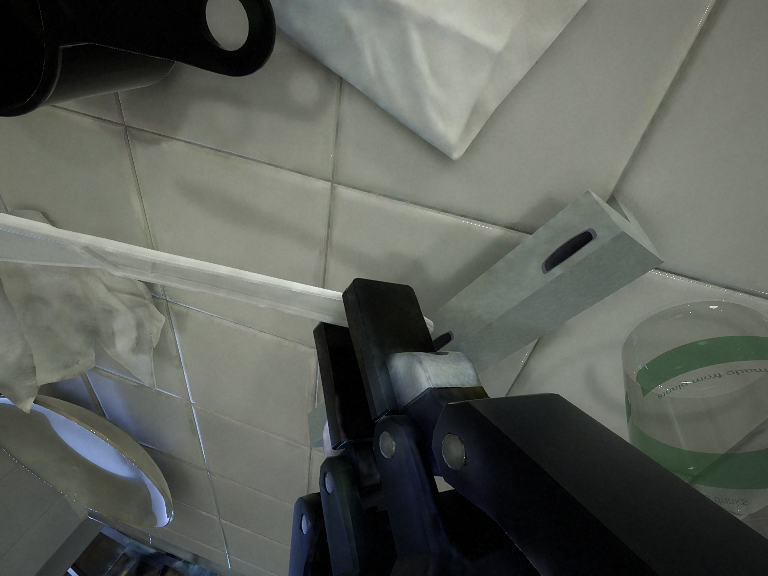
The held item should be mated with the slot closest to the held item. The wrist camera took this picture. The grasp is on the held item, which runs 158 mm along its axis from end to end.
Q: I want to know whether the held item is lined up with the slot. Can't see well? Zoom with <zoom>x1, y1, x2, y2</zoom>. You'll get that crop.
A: <zoom>240, 250, 520, 530</zoom>
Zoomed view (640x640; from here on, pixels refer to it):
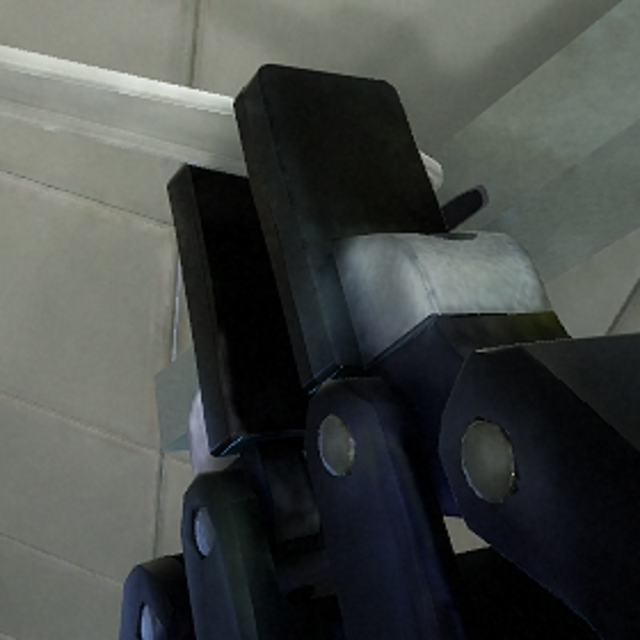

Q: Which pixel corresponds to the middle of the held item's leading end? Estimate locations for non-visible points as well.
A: x=439, y=182

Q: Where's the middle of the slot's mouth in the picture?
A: x=448, y=217

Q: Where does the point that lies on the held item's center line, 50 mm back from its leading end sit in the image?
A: x=106, y=109

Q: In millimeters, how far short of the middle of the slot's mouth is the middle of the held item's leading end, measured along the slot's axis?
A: 8.8 mm

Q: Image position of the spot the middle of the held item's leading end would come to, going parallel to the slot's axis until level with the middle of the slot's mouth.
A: x=479, y=190

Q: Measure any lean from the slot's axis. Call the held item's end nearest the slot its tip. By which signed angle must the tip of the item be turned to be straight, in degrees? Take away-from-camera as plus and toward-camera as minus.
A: +8°

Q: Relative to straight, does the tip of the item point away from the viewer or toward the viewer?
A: toward

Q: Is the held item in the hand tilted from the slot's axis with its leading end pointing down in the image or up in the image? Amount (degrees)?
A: 0 deg

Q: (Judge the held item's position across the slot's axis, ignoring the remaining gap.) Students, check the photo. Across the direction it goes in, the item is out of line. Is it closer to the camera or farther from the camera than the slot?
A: Closer

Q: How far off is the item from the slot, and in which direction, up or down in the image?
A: 5.0 mm up

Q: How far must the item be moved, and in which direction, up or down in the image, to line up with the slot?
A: 5.0 mm down

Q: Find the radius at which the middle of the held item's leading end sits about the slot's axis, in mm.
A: 7.4 mm
